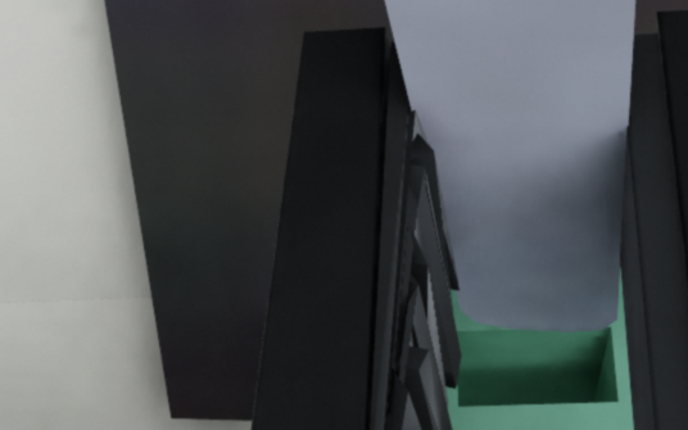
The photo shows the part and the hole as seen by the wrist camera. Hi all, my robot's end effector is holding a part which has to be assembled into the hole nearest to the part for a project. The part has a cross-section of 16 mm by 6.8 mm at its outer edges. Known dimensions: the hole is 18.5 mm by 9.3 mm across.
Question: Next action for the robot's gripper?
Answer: Swing the part's tail end 4 degrees to the right and 5 degrees away from the viewer, pivoting on its leading end. Turn it 7 degrees anticlockwise, as seen from its tail end. Then guide it straight in.

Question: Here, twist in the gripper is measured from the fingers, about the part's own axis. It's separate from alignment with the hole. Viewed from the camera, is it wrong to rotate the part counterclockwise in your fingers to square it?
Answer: No

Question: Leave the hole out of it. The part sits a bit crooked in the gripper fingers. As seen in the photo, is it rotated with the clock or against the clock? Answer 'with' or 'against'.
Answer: with

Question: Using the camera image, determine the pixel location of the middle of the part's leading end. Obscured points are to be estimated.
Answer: (541, 299)

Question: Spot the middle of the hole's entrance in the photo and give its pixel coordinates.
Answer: (535, 366)

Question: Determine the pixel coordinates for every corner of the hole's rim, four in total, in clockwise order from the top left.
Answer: (455, 331), (611, 326), (618, 401), (458, 406)

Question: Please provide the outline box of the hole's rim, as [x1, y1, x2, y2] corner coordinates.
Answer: [455, 326, 618, 406]

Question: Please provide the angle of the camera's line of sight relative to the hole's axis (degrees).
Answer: 21 degrees

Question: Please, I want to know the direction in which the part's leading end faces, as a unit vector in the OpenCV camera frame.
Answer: [0.08, 0.47, 0.88]

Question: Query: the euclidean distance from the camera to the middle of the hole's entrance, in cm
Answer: 16.6 cm

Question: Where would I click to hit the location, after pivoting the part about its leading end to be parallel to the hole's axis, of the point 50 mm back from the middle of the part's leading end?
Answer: (574, 29)

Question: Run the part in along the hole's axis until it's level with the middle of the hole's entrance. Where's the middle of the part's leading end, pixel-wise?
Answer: (534, 362)
